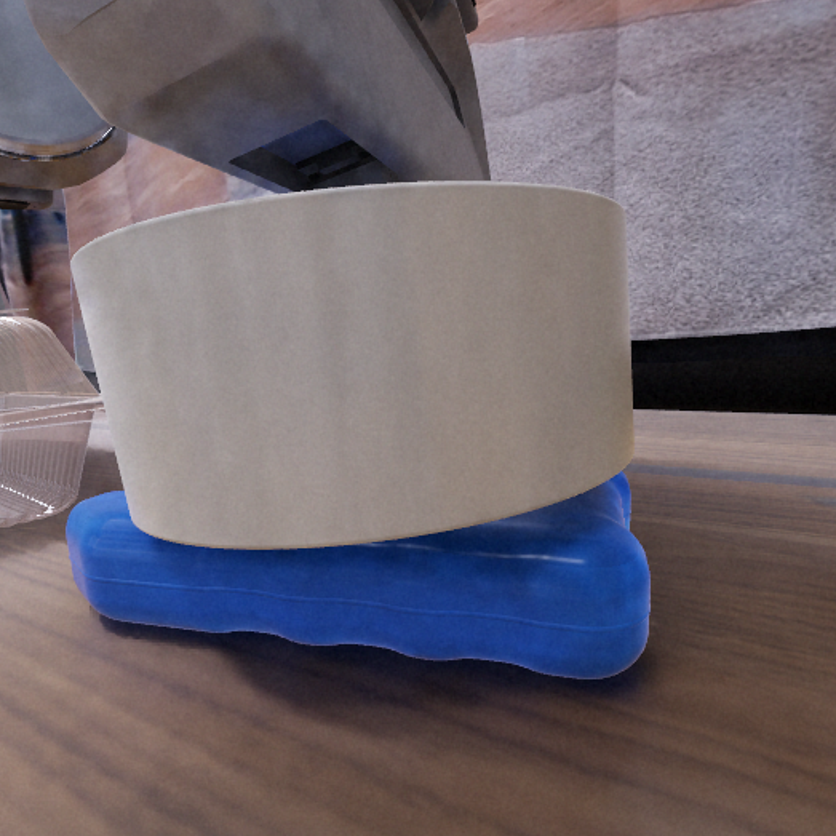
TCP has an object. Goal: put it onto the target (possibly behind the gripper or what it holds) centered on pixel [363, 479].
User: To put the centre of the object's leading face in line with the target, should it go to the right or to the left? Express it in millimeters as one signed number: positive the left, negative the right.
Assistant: +7.3
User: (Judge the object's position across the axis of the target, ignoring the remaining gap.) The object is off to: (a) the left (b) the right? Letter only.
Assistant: b
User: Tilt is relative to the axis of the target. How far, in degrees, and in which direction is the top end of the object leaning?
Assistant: 4.5° to the left
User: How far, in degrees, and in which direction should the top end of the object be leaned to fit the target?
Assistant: 4.5° to the right
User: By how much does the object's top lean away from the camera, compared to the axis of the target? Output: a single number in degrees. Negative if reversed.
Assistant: -0.4
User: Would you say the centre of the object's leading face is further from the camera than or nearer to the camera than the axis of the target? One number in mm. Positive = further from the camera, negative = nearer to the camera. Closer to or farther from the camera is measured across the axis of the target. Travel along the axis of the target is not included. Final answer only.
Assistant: -6.2
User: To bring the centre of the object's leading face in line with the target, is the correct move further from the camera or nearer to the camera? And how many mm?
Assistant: 6.2 mm further
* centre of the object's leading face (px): [390, 461]
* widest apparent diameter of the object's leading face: 504 px
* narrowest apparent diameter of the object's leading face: 112 px
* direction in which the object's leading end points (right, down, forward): [0.11, 0.97, 0.21]
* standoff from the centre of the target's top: 5.6 mm
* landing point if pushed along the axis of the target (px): [391, 482]
